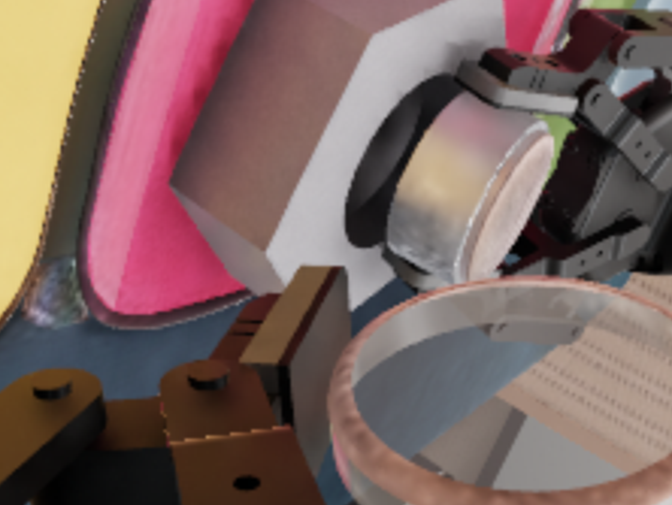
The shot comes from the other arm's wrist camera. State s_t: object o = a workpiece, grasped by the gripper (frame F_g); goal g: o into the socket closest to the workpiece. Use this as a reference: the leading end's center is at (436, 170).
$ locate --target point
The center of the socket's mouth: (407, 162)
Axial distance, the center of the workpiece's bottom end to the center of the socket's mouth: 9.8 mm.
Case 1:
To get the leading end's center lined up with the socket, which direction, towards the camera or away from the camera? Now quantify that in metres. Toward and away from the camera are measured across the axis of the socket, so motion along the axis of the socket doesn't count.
Unclear from this view: probably between 0.005 m towards and 0.005 m away. I'd look again from closer, or from another side.
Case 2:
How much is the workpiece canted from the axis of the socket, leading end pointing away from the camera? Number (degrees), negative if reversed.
-4
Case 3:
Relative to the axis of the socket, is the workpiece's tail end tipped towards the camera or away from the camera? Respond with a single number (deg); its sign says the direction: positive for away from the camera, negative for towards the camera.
+4
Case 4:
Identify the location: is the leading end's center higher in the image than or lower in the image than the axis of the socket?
Higher
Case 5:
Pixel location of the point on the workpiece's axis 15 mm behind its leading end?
(477, 192)
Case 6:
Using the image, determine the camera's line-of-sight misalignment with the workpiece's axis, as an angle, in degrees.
73
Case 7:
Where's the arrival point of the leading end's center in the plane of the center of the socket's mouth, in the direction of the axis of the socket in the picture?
(411, 156)
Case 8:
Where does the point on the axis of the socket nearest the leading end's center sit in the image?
(431, 177)
